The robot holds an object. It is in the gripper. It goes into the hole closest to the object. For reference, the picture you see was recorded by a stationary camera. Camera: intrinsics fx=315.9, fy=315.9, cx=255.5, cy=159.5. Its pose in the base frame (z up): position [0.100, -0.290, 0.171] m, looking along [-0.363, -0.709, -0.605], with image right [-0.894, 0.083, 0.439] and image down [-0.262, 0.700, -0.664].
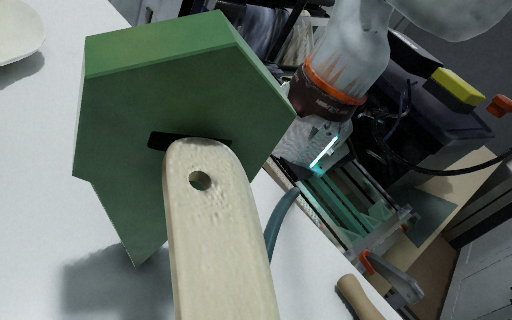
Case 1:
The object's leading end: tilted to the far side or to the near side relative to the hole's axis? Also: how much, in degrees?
Near side, 4 degrees
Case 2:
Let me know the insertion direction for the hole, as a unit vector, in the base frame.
[0.26, -0.97, 0.00]
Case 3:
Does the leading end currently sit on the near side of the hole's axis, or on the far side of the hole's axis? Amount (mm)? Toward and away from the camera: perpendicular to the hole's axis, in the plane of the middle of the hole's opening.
Near side, 2.6 mm
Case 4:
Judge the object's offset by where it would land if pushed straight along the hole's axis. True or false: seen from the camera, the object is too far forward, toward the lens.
True
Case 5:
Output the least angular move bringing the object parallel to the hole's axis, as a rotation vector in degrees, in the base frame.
[6, 2, 2]
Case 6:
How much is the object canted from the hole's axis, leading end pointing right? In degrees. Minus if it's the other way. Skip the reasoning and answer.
5
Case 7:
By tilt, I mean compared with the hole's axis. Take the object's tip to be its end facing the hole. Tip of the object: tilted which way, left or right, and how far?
5° to the right
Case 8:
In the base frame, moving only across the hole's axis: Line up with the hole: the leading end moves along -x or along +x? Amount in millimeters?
+x, 1.4 mm
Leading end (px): x=199, y=141
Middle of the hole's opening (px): x=191, y=145
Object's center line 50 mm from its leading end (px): x=225, y=291
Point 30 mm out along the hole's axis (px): x=210, y=217
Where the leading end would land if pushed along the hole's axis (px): x=198, y=137
